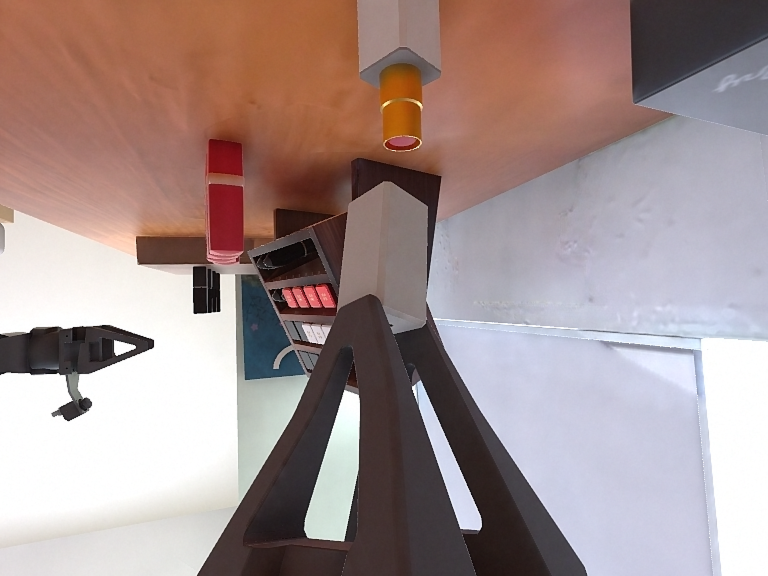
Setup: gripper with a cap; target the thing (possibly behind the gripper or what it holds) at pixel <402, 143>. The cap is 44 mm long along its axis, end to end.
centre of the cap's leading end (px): (388, 206)
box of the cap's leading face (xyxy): [345, 179, 430, 229]
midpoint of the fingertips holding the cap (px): (384, 311)
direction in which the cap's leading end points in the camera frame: [0.06, -0.92, 0.39]
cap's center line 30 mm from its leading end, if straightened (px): (390, 291)
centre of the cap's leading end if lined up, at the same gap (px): (404, 201)
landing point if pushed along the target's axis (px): (386, 151)
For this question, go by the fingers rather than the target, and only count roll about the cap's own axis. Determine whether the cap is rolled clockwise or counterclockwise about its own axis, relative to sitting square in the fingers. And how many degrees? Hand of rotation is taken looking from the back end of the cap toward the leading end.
counterclockwise, 3°
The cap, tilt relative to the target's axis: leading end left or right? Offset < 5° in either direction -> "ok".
ok
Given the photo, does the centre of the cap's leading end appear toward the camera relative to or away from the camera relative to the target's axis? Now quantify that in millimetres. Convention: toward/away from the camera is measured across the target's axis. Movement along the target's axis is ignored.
away, 6.2 mm
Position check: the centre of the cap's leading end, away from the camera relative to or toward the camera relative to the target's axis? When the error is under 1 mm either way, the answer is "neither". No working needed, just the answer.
away
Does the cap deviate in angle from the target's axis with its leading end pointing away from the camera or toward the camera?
away
